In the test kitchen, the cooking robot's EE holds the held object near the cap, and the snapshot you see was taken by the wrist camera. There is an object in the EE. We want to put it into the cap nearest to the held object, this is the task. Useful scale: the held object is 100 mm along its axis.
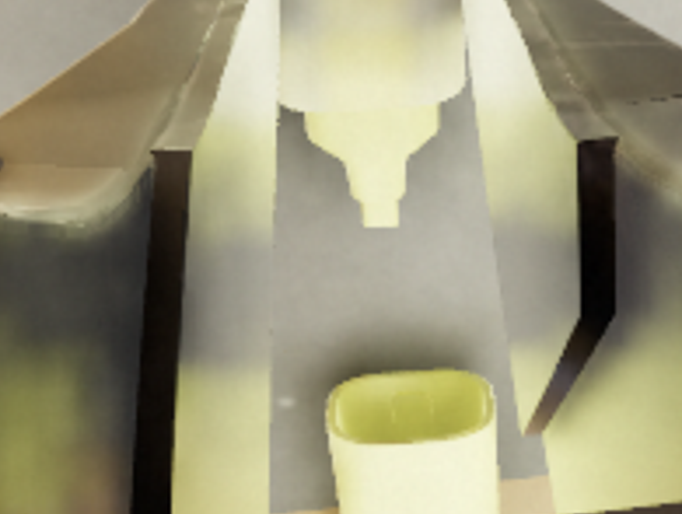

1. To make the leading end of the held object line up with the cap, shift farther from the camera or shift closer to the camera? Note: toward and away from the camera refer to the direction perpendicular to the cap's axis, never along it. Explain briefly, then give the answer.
Leading end at (381, 224), cap at (410, 406)
Gap along the axis ≈ 30.8 mm
Pushed straight in, it lands at (397, 394)
Its miss has a component of 13.1 px farther from the camera
Scale that way ≈ 4.58 px/mm
Offset = 13.1 / 4.58 = 2.9 mm
Answer: closer
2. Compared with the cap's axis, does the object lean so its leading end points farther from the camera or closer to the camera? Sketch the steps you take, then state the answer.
Leading end at (381, 224)
30 mm back along its center line: (365, 27)
If it were straight, that would be at (362, 22)
The difference has a component of 5.5 px closer to the camera
At about 3.61 px/mm, that's 5.5 / 3.61 = 1.5 mm
Its tail end leans asin(1.5 / 30) = 3° that way, so its leading end points farther from the camera
Answer: farther
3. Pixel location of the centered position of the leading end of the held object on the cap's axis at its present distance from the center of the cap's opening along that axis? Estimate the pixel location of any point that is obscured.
(395, 235)
